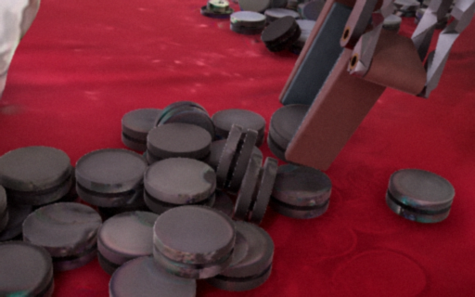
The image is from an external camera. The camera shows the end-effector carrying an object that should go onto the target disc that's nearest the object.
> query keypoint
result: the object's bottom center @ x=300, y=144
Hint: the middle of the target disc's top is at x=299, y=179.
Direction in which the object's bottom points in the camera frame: [-0.09, 0.75, 0.65]
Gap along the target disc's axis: 20.6 mm
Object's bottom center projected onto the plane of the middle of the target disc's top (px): x=295, y=180

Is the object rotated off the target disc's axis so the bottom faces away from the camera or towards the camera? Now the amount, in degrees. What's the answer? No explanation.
Away, 12 degrees

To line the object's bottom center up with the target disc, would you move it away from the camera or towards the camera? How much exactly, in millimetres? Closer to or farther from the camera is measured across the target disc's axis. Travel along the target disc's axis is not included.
Away, 1.1 mm

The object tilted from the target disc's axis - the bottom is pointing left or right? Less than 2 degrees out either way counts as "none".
Left

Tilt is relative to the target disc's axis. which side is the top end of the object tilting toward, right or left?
right
